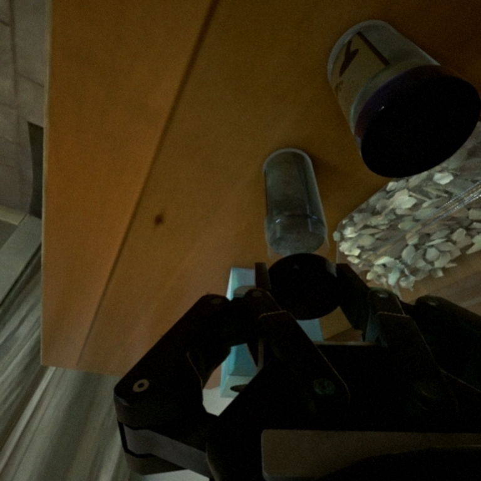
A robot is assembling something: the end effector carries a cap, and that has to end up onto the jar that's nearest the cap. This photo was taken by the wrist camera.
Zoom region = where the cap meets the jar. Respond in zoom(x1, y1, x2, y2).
zoom(230, 200, 360, 330)
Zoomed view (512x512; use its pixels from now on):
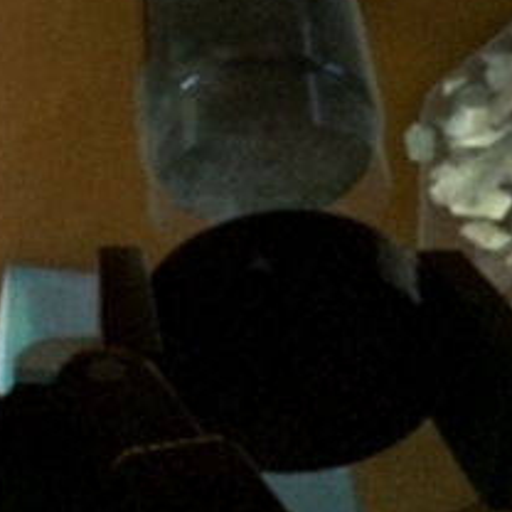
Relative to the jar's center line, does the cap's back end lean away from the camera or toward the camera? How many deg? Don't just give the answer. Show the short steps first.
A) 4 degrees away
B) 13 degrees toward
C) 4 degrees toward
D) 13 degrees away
If it were straight, the cap would be seen about 59° from end-on
It's seen about 46° from end-on
Its back end leans 59 - 46 = 13° toward the camera, so its leading end points away from the camera
Final answer: B
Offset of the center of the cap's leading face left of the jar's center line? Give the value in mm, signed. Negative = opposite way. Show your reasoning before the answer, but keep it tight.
Leading end at (281, 318), jar at (262, 162)
Gap along the axis ≈ 29.5 mm
Pushed straight on, it lands at (261, 170)
Its miss has a component of 2.7 px left
Scale that way ≈ 5.95 px/mm
Offset = 2.7 / 5.95 = 0.5 mm
Final answer: 0.5
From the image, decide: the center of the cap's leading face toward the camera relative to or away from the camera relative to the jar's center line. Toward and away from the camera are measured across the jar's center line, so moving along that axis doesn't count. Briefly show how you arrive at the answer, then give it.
Leading end at (281, 318), jar at (262, 162)
Gap along the axis ≈ 29.5 mm
Pushed straight on, it lands at (261, 170)
Its miss has a component of 7.9 px away from the camera
Scale that way ≈ 3.68 px/mm
Offset = 7.9 / 3.68 = 2.1 mm
Final answer: away
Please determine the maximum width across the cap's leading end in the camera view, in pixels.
295 px
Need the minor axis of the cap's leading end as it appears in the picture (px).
203 px
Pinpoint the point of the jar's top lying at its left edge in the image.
(155, 177)
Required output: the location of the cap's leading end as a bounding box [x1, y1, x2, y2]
[137, 207, 430, 412]
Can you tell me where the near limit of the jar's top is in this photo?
(252, 89)
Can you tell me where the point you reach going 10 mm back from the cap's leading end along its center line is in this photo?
(288, 367)
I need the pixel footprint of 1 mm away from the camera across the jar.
3.7
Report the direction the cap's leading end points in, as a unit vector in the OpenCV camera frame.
[0.07, -0.61, 0.79]
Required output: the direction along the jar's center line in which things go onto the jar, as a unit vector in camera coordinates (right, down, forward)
[0.02, -0.77, 0.64]
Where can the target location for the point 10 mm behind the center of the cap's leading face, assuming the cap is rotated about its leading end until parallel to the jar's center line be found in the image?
(289, 375)
